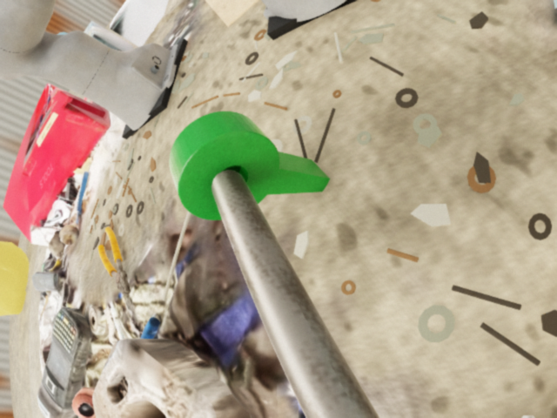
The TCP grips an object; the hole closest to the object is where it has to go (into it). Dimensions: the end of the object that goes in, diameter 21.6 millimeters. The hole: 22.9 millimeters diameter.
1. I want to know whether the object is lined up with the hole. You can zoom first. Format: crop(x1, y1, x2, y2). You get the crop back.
crop(130, 140, 280, 290)
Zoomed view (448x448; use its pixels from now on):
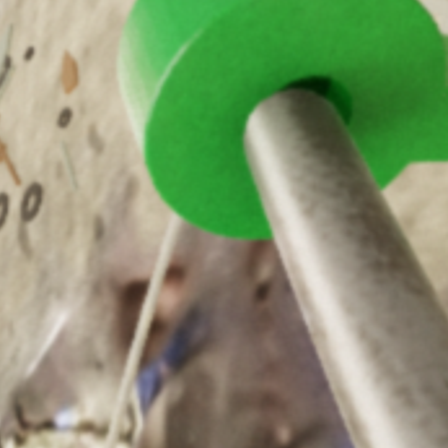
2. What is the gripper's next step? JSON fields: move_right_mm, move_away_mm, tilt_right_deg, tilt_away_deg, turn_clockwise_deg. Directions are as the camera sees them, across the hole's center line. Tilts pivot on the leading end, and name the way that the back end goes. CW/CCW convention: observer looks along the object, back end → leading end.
{"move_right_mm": 3.7, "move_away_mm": 2.4, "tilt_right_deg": 3, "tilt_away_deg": 9, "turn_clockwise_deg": 0}
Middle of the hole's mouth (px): (304, 120)
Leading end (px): (290, 129)
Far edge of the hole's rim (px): (323, 152)
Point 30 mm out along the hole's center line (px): (359, 210)
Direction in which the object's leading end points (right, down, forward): [-0.37, -0.59, 0.72]
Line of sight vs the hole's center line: 43.5°
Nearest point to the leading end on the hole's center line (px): (308, 127)
